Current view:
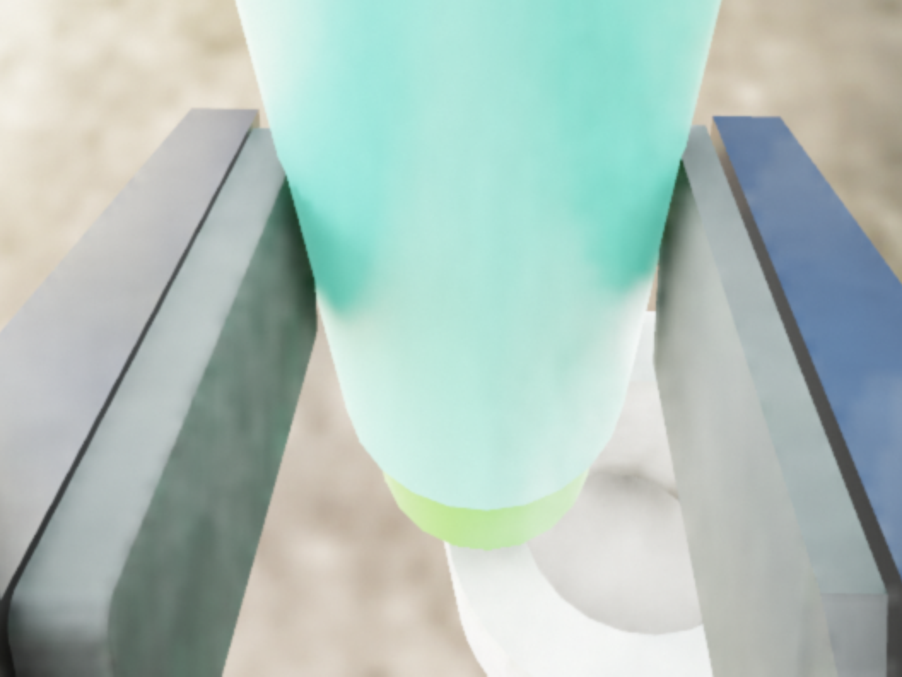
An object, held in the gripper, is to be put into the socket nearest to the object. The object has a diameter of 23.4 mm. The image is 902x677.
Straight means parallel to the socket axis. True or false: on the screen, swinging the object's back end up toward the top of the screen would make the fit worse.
True
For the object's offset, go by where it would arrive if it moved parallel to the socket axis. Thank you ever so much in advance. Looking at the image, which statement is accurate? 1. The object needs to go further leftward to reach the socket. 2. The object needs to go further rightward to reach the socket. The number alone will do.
2
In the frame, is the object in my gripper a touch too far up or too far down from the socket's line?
up
